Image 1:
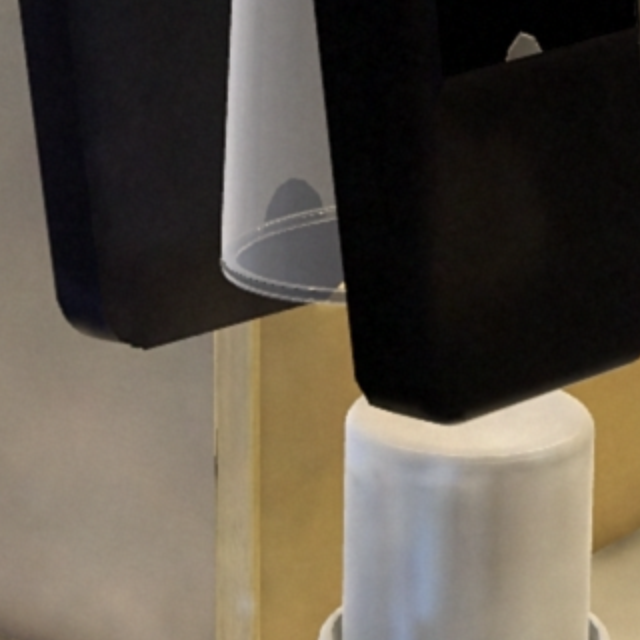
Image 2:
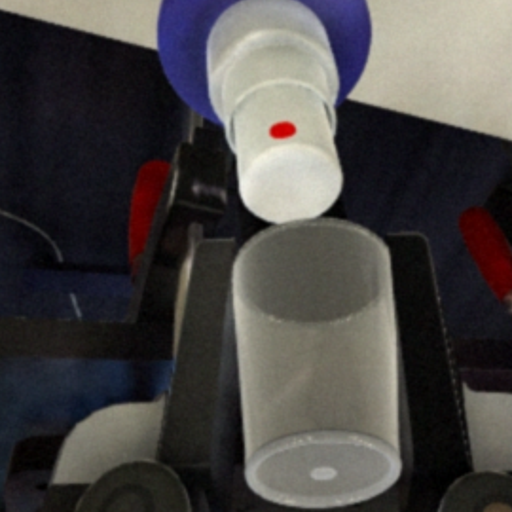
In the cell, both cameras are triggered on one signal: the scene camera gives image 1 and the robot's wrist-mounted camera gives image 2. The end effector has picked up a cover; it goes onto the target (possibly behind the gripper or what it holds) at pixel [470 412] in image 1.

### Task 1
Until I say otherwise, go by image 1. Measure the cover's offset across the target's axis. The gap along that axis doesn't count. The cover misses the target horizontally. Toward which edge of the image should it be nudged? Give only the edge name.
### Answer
right
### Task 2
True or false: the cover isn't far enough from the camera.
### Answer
True
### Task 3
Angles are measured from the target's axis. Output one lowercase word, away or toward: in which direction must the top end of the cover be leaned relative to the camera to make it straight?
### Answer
toward
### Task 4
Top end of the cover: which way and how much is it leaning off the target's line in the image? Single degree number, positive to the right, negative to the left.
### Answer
-5°
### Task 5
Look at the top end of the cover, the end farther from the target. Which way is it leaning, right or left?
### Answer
Left
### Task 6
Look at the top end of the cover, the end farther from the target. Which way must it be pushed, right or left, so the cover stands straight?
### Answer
Right
